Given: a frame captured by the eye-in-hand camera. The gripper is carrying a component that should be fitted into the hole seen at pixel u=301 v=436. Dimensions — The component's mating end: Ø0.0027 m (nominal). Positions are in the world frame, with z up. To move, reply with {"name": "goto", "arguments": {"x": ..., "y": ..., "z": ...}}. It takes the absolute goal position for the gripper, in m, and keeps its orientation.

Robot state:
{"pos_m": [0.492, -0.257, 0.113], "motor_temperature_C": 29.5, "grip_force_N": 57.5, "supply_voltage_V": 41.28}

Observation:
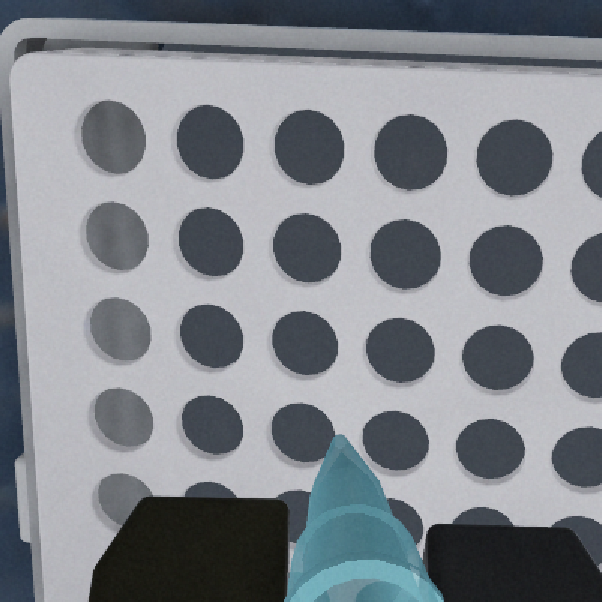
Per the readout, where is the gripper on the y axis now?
-0.257
